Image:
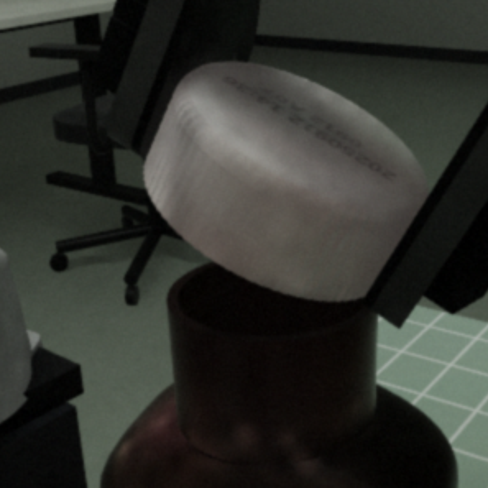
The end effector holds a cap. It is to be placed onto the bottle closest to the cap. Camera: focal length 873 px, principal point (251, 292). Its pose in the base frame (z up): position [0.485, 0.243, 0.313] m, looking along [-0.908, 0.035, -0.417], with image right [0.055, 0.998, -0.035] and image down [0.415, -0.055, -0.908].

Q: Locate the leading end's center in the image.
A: (268, 215)
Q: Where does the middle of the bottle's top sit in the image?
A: (272, 291)
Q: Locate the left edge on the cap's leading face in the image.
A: (142, 167)
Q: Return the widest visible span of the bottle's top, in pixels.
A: 210 px
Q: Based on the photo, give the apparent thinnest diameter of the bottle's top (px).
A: 89 px
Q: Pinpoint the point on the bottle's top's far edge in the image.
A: (271, 251)
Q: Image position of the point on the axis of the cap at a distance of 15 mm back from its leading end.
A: (309, 134)
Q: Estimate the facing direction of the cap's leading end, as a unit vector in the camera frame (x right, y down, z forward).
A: [-0.39, 0.75, 0.53]
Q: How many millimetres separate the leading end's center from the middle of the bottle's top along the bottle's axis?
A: 13.3 mm
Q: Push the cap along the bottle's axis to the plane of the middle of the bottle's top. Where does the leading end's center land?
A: (270, 292)
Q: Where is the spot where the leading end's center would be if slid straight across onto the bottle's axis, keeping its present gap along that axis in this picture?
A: (270, 214)
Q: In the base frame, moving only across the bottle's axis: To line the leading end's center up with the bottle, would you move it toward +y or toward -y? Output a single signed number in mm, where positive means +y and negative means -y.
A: 0.3
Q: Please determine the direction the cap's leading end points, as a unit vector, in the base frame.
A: [-0.19, -0.42, -0.89]
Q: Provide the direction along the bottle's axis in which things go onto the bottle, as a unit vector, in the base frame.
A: [0.00, 0.00, -1.00]
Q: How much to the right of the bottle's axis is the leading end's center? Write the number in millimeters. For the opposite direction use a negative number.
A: -0.3
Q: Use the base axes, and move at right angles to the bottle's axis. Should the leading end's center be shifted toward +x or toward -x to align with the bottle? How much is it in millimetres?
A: -x, 0.2 mm
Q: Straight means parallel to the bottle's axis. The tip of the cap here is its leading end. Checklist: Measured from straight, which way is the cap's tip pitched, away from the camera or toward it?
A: The tip is pitched 10° away from the camera.
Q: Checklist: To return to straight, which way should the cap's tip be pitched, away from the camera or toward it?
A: The tip should be pitched 10° toward the camera.
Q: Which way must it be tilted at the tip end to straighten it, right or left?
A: right
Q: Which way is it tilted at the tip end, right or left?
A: left
